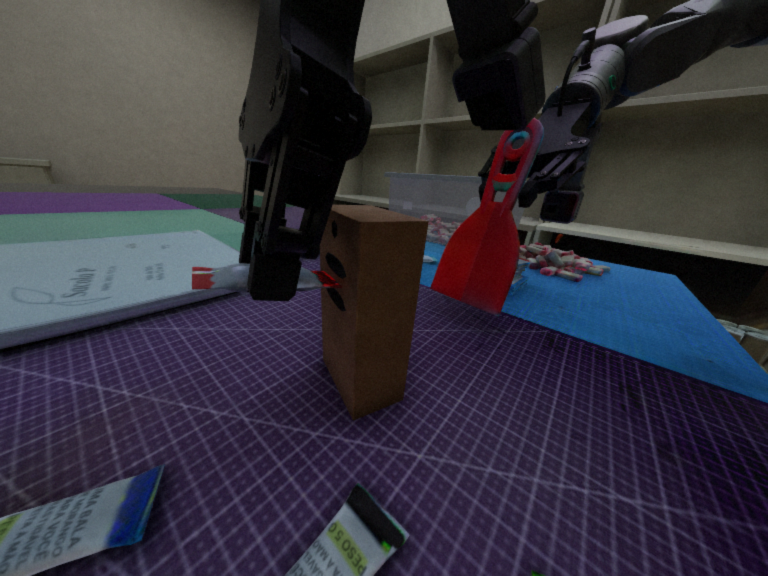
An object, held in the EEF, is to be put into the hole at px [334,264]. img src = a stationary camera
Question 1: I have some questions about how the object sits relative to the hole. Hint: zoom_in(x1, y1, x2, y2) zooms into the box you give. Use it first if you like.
zoom_in(150, 160, 430, 440)
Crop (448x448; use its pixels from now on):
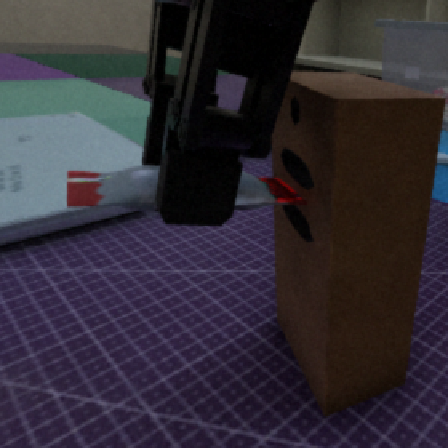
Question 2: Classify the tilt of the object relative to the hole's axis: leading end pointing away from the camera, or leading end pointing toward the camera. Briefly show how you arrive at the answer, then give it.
If it were straight, the object would be seen about 73° from end-on
It's seen about 66° from end-on
Its tail end leans 73 - 66 = 7° toward the camera, so its leading end points away from the camera
Answer: away
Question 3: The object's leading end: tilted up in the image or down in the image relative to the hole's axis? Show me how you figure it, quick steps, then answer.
Leading end at [292, 190]
50 mm back along its center line: [124, 188]
If it were straight, that would be at [125, 210]
The difference has a component of 21.8 px up in the image
At about 3.54 px/mm, that's 21.8 / 3.54 = 6.2 mm
Its tail end leans asin(6.2 / 50) = 7° that way, so its leading end points down in the image
Answer: down
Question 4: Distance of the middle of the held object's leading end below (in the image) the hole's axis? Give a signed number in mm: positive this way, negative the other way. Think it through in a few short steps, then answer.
Leading end at [292, 190], hole at [295, 167]
Gap along the axis ≈ 1.3 mm
Pushed straight in, it lands at [295, 189]
Its miss has a component of 22.4 px down in the image
Scale that way ≈ 2.88 px/mm
Offset = 22.4 / 2.88 = 7.8 mm
Answer: 7.8
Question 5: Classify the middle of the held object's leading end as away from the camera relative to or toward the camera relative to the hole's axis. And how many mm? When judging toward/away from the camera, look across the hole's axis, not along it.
away, 2.6 mm
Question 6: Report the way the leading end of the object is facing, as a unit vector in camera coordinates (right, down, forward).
[0.81, -0.01, 0.59]
